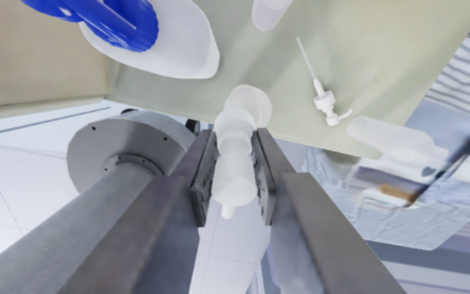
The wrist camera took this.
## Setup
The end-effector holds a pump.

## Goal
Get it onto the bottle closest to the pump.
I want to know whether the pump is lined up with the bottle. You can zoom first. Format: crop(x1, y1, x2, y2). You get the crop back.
crop(160, 90, 300, 230)
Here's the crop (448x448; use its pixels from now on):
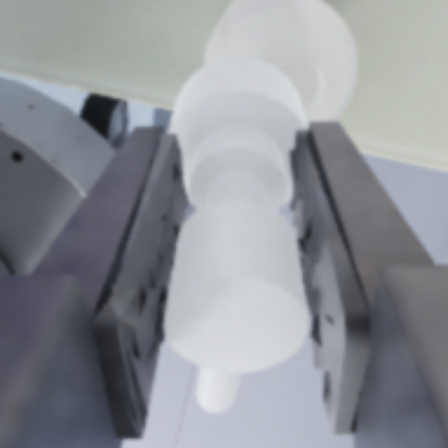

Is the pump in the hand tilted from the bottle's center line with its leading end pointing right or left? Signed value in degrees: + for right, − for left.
0

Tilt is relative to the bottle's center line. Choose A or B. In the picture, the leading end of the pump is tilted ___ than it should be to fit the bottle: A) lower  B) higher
B

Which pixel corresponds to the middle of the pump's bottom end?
[238, 118]

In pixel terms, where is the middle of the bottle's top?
[283, 81]

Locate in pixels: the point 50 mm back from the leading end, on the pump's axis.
[232, 335]

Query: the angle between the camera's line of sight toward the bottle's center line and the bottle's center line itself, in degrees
12°

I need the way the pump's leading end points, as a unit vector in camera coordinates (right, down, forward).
[0.01, -0.59, 0.81]

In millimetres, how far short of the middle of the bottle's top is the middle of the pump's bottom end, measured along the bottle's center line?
Hard to tell from nearly end-on: probably 28 to 42 mm. A side view would help.

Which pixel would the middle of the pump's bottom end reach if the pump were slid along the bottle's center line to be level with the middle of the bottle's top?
[241, 78]

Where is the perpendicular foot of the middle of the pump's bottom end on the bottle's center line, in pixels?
[296, 122]

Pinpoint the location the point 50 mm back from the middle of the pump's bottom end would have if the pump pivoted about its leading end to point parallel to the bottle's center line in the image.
[230, 258]
